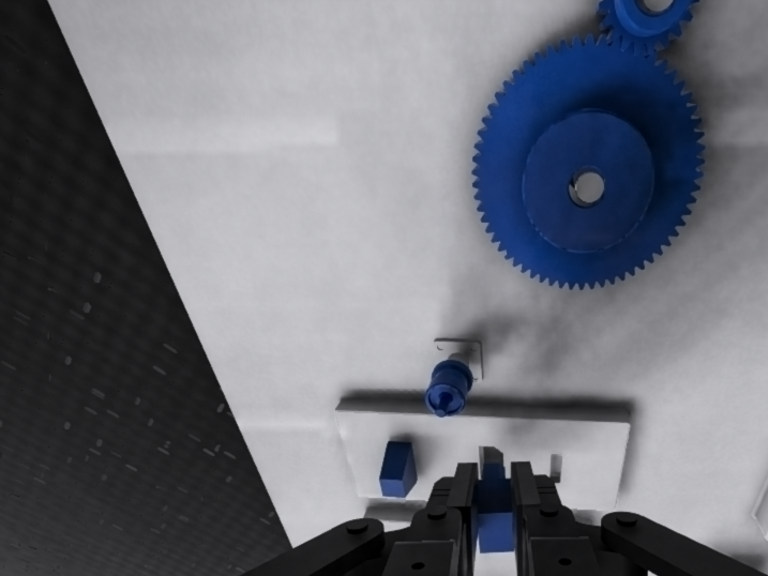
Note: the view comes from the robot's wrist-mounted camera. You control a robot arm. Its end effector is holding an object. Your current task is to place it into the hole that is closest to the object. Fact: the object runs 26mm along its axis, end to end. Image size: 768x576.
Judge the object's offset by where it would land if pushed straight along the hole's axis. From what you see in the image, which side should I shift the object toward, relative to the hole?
The left
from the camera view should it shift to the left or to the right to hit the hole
to the left
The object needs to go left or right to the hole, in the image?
Left
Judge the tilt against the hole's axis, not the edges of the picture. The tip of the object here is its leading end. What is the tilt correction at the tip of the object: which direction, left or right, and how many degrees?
Right, 7°
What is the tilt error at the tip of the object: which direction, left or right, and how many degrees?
Left, 7°
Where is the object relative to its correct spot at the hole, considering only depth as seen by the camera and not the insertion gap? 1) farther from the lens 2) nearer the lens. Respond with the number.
2
